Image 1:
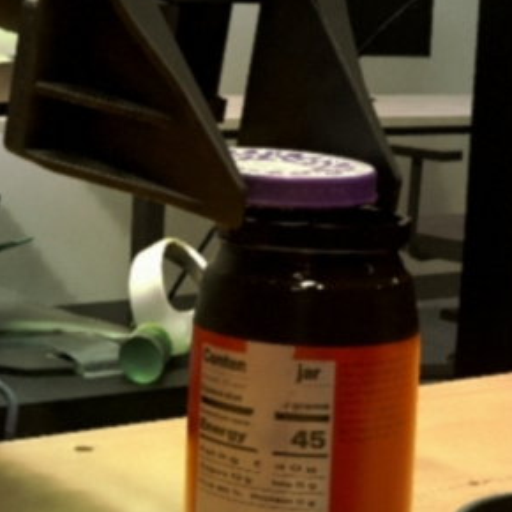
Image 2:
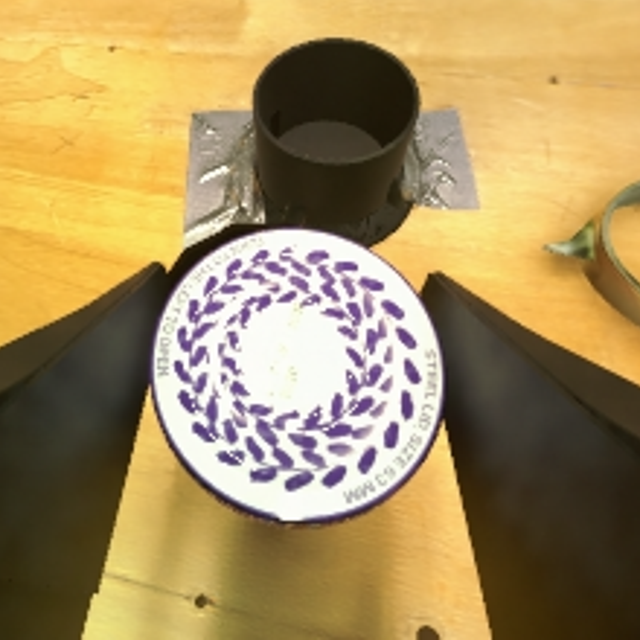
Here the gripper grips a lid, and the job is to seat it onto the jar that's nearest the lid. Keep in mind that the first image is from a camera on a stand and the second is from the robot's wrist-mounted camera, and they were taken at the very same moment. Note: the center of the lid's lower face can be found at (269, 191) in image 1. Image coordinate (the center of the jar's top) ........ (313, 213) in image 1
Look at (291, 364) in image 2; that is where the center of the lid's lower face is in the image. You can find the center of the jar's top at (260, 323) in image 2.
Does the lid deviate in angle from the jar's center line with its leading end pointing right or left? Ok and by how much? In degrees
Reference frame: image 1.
left, 1 degree

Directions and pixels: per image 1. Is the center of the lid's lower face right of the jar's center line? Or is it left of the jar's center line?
left

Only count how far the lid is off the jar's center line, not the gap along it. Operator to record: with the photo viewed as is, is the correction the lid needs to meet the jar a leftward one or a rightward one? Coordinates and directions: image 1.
Rightward

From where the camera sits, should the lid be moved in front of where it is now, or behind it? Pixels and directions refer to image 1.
in front

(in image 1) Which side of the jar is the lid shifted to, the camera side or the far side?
The far side, 2.0 mm.

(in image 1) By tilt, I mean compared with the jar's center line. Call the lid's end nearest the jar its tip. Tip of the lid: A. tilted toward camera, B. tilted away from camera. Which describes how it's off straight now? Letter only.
B

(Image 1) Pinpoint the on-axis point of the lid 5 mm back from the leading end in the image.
(270, 175)

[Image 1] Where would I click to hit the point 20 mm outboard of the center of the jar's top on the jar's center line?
(316, 149)

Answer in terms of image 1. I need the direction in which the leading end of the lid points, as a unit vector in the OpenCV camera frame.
[-0.06, 0.99, 0.14]

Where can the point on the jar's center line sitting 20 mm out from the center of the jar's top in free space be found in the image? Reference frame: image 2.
(257, 297)

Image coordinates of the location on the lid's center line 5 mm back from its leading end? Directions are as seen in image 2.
(292, 359)

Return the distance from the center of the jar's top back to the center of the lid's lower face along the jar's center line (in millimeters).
6.0 mm

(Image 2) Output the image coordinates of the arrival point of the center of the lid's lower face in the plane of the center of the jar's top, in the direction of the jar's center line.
(291, 370)

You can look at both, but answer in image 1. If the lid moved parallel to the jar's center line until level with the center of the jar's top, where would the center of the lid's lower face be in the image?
(268, 210)

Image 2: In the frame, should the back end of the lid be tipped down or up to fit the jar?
down

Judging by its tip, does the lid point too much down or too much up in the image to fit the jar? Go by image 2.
down
